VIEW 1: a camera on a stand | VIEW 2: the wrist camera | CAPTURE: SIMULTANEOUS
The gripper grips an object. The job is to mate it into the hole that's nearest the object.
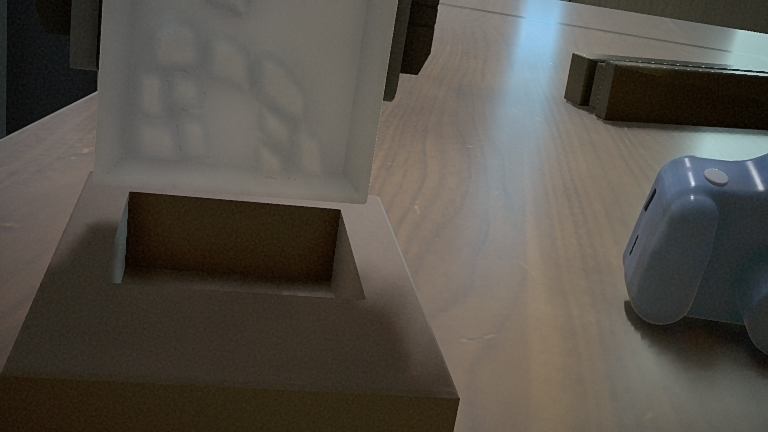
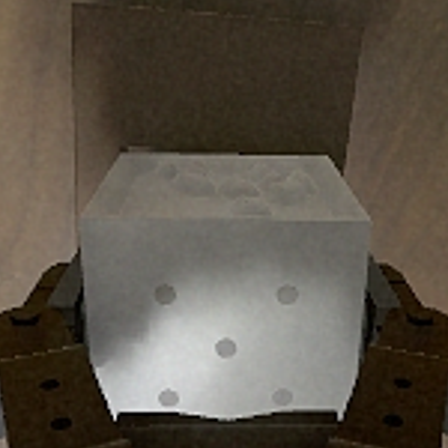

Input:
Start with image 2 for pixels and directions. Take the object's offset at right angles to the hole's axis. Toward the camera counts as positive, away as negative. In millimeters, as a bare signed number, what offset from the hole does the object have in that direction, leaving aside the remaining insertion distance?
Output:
5
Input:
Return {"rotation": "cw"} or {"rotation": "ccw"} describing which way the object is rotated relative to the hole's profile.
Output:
{"rotation": "ccw"}
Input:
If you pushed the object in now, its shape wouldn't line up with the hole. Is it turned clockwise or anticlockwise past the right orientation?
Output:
It's turned anticlockwise past it.
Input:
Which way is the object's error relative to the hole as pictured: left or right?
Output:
Right
